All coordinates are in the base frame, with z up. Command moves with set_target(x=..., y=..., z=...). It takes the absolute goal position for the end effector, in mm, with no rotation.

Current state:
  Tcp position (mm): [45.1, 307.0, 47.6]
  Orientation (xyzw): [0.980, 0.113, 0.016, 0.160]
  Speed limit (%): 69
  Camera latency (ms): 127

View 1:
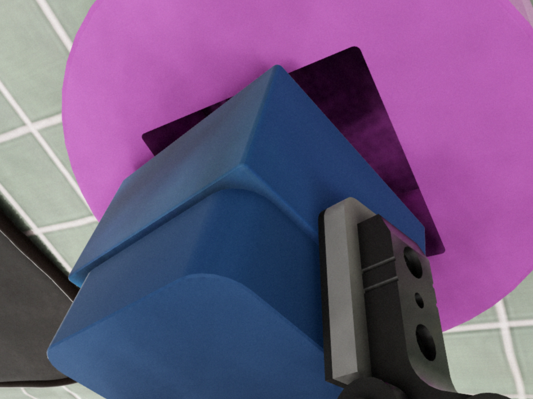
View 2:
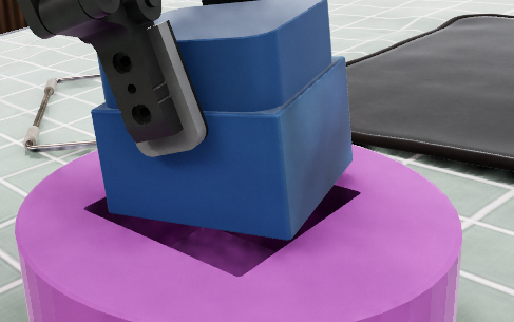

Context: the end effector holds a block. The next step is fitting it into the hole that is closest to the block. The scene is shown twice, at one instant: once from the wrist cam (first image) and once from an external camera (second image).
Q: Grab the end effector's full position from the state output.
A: [45.1, 307.0, 47.6]
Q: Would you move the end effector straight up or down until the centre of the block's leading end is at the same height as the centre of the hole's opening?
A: set_target(x=45.1, y=307.0, z=44.3)
